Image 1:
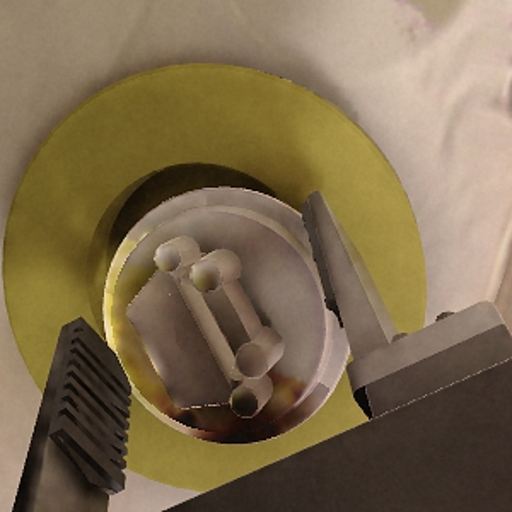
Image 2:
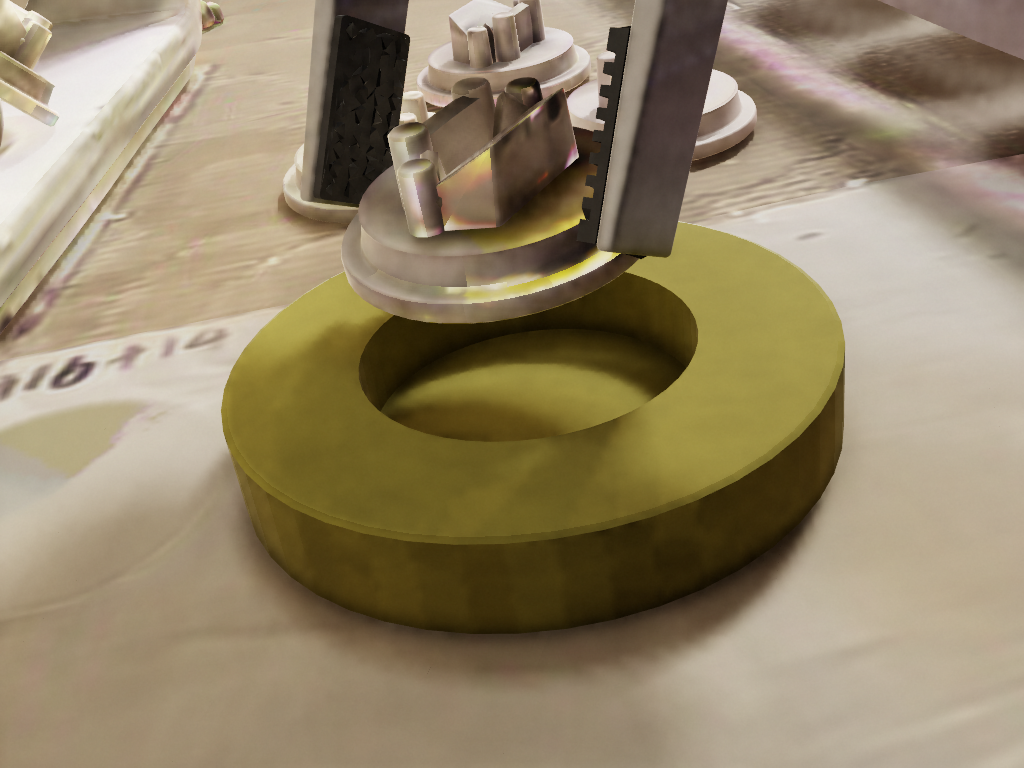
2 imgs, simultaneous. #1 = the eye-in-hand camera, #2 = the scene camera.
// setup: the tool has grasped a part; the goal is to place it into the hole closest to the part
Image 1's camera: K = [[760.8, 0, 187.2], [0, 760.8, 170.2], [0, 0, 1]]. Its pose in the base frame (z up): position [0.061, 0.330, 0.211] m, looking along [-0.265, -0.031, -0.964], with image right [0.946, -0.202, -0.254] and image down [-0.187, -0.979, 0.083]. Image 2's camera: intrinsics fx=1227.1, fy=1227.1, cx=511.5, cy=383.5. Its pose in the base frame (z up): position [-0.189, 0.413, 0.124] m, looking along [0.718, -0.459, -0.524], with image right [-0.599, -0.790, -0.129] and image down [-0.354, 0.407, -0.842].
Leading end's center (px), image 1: [225, 312]
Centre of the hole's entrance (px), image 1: [198, 283]
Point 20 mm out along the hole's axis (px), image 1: [180, 299]
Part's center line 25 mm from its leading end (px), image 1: [199, 332]
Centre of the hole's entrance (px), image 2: [526, 343]
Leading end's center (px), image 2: [502, 235]
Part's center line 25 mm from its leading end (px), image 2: [479, 126]
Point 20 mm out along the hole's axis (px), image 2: [514, 258]
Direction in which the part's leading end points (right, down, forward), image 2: [0.18, 0.80, 0.58]
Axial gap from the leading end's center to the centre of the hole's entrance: 19.6 mm
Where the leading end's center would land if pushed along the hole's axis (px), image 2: [514, 316]
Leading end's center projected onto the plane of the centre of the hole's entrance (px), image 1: [239, 295]

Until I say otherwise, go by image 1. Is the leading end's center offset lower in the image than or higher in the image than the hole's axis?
Lower

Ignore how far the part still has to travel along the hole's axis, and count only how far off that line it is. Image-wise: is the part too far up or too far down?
Too far down

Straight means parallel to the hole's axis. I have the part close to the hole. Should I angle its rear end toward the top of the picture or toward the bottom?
Bottom

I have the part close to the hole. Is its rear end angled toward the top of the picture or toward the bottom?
Top

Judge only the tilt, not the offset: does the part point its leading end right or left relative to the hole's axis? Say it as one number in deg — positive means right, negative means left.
2

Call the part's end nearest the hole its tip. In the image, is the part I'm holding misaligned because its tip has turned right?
Yes

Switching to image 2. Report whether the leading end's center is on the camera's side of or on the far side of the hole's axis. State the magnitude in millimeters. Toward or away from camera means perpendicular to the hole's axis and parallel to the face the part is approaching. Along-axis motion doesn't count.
Far side, 12.5 mm

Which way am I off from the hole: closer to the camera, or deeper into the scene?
Deeper into the scene.
